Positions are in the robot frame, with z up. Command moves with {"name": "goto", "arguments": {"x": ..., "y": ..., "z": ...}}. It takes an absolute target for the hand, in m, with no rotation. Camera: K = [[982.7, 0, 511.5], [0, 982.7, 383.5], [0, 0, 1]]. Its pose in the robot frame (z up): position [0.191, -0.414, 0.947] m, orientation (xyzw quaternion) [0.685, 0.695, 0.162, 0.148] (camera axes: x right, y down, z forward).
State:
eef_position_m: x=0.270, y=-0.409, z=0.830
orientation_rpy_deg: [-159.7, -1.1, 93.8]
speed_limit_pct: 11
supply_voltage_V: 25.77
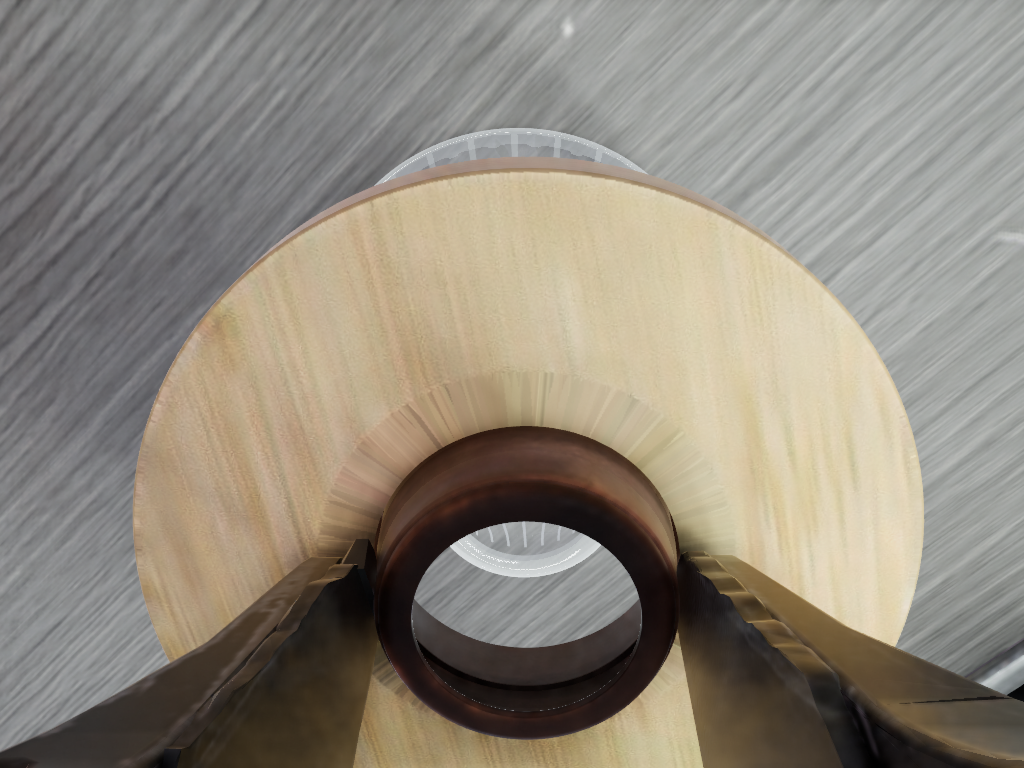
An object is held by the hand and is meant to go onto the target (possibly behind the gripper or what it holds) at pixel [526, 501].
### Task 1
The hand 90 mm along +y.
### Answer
{"name": "goto", "arguments": {"x": 0.270, "y": -0.319, "z": 0.830}}
